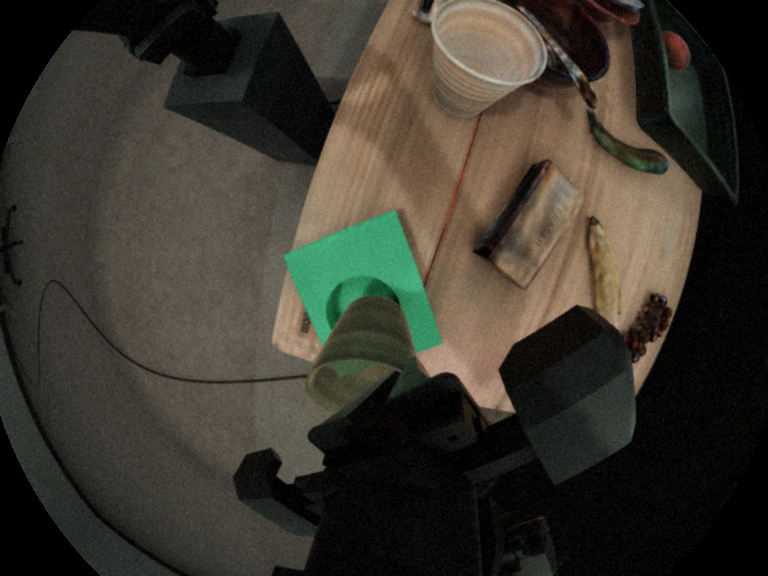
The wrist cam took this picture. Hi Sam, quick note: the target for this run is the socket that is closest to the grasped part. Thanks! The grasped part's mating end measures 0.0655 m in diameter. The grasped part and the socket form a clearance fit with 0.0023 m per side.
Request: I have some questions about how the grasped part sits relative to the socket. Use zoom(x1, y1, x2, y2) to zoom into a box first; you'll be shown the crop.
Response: zoom(310, 250, 490, 430)
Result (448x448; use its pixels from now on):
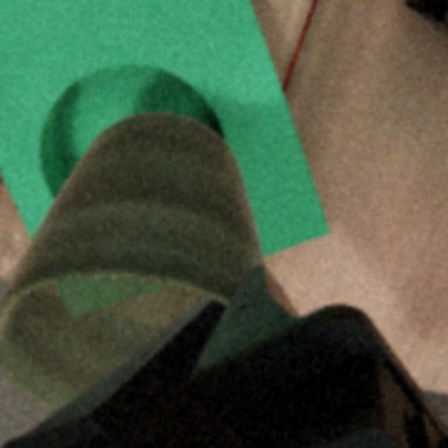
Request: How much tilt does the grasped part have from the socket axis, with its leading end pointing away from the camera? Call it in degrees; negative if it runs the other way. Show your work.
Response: If it were straight, the grasped part would be seen about 20° from end-on
It's seen about 42° from end-on
Its back end leans 42 - 20 = 22° away from the camera, so its leading end points towards the camera
Answer: -22
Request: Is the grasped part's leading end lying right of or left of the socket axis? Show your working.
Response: Leading end at (162,170), socket at (132,157)
Gap along the axis ≈ 12.9 mm
Pushed straight in, it lands at (164,159)
Its miss has a component of 31.9 px right
Scale that way ≈ 2.7 px/mm
Offset = 31.9 / 2.7 = 11.8 mm
Answer: Right
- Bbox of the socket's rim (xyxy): [39, 65, 225, 242]
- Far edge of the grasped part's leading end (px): (149,221)
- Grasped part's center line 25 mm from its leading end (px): (155,220)
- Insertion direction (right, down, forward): [0.02, -0.23, 0.97]
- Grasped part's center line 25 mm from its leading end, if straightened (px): (158,196)
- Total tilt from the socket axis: 22°
